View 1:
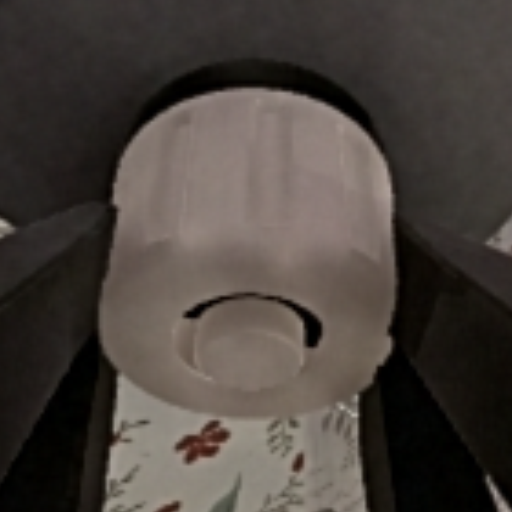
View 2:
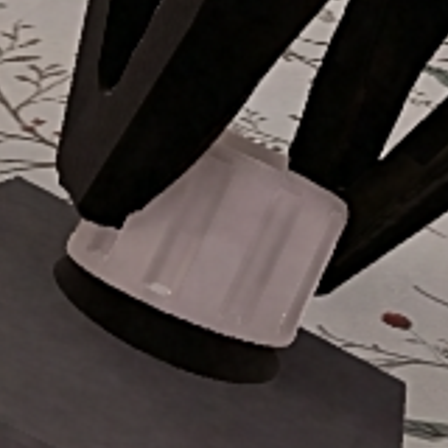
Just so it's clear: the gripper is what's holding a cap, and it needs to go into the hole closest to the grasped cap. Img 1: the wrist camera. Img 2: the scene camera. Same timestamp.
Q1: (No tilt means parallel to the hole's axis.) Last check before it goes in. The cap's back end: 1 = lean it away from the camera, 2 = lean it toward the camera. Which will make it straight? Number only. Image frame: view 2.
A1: 2
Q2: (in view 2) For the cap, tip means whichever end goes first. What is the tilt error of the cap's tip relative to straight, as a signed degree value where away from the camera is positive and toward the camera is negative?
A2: -9°
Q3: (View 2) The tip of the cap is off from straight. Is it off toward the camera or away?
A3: toward
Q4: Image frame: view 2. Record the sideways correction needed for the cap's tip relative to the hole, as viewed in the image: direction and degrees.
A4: Left, 4°
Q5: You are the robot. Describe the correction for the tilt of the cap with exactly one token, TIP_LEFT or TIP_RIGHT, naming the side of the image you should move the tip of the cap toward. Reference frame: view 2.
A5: TIP_LEFT
